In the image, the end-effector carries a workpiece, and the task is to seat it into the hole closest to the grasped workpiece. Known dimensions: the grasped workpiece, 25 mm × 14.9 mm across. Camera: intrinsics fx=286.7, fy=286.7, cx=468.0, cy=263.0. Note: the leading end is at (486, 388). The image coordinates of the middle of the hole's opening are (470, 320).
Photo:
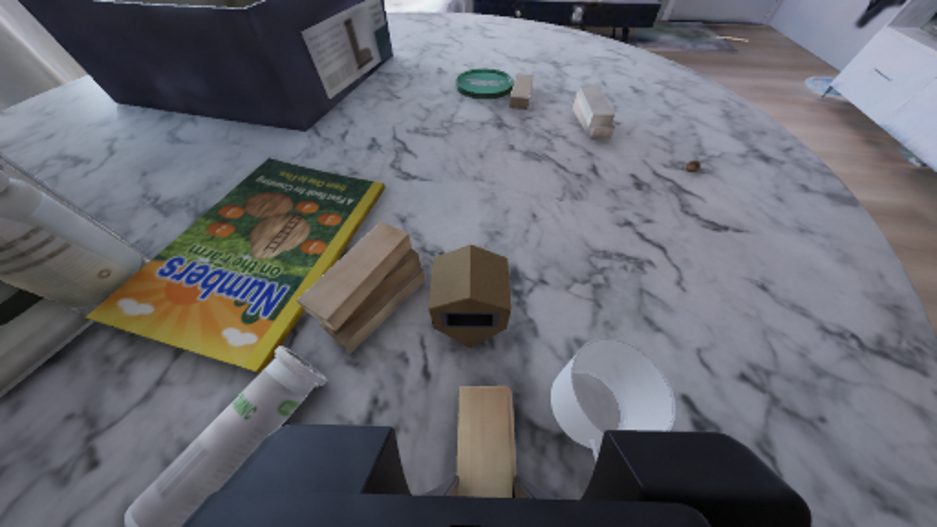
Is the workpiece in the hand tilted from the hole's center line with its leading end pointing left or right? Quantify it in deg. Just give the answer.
0°

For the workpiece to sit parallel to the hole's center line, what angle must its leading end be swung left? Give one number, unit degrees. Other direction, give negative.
0

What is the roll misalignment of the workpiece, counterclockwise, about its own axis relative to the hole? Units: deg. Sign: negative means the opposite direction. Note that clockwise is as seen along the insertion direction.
15

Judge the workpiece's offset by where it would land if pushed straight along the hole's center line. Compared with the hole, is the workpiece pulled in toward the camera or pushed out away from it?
Pushed out

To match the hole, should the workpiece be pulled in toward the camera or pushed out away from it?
Pulled in

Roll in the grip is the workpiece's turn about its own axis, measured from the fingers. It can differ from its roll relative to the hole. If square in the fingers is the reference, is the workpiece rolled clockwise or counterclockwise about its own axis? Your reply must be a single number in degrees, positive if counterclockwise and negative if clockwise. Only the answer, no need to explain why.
13

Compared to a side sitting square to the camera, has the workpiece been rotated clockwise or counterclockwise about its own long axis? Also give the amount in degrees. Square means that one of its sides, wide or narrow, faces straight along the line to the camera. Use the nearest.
counterclockwise, 12°

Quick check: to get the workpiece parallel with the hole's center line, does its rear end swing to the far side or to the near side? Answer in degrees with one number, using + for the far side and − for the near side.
-4

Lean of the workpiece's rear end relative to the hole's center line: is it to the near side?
no

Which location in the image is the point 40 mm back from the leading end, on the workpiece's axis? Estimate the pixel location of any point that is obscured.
(487, 484)

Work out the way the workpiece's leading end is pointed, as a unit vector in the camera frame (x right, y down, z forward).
[0.02, -0.85, 0.52]

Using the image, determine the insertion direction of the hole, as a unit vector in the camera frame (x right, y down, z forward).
[0.02, -0.81, 0.59]

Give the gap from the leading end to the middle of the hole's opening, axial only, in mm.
32 mm

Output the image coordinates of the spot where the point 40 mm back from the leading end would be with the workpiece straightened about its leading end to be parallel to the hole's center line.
(488, 485)

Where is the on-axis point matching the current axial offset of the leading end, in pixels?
(469, 381)

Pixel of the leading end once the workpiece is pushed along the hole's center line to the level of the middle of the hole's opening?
(485, 329)
